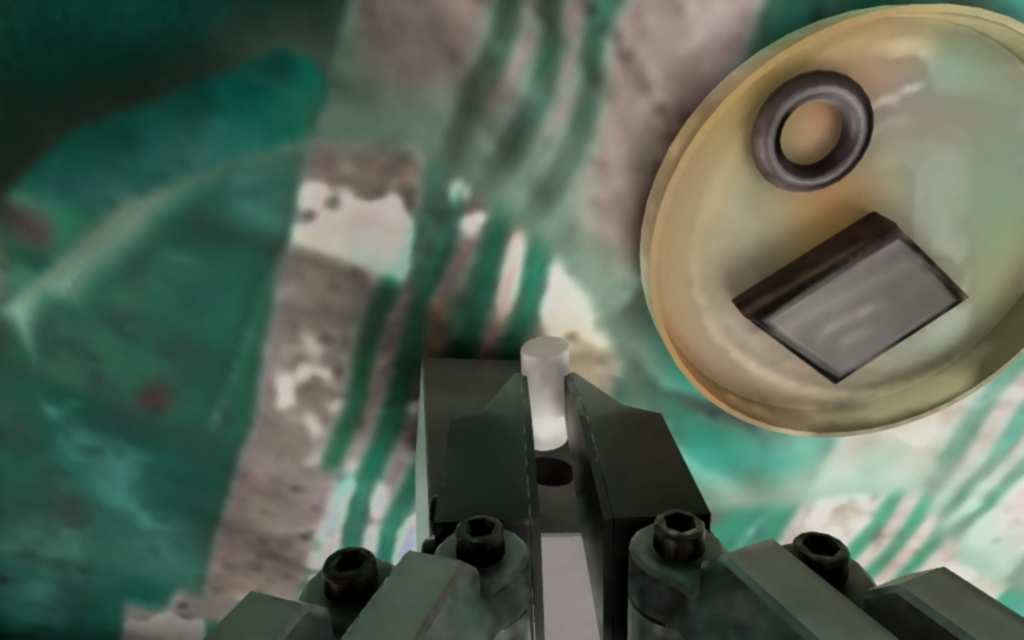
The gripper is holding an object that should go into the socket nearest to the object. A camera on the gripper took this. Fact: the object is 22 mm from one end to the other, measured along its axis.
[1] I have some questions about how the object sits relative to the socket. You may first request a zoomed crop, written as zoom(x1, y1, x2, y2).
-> zoom(410, 300, 630, 520)
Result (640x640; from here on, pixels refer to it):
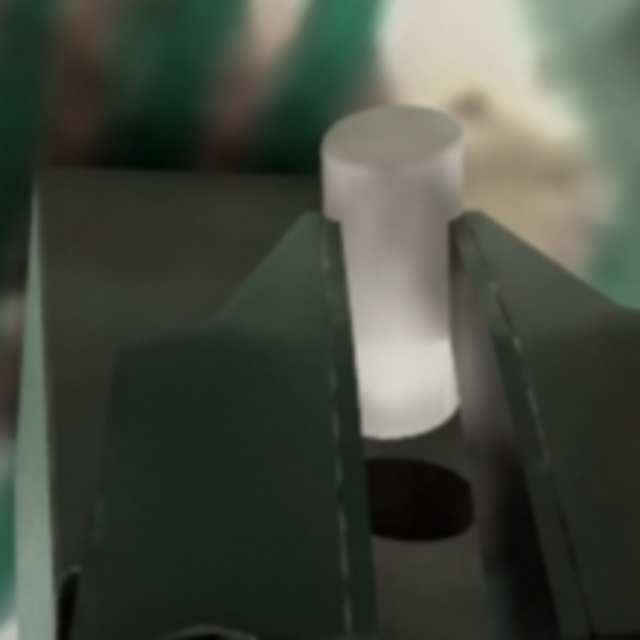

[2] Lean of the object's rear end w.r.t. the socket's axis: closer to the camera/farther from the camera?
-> closer

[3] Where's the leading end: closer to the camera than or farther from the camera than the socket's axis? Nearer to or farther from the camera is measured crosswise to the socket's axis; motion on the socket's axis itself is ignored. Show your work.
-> Leading end at (395, 404), socket at (404, 497)
Gap along the axis ≈ 10.2 mm
Pushed straight in, it lands at (376, 517)
Its miss has a component of 24.6 px closer to the camera
Scale that way ≈ 8.37 px/mm
Offset = 24.6 / 8.37 = 2.9 mm
Answer: closer

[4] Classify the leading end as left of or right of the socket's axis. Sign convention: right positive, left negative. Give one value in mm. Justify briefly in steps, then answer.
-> Leading end at (395, 404), socket at (404, 497)
Gap along the axis ≈ 10.2 mm
Pushed straight in, it lands at (376, 517)
Its miss has a component of 23.9 px left
Scale that way ≈ 13.44 px/mm
Offset = 23.9 / 13.44 = 1.8 mm
Answer: -1.8

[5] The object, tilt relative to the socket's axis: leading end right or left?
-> right

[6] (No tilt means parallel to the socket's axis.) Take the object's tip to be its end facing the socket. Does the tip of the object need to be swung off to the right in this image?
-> No.

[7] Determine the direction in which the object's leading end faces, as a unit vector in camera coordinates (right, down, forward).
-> [0.08, 0.89, 0.44]
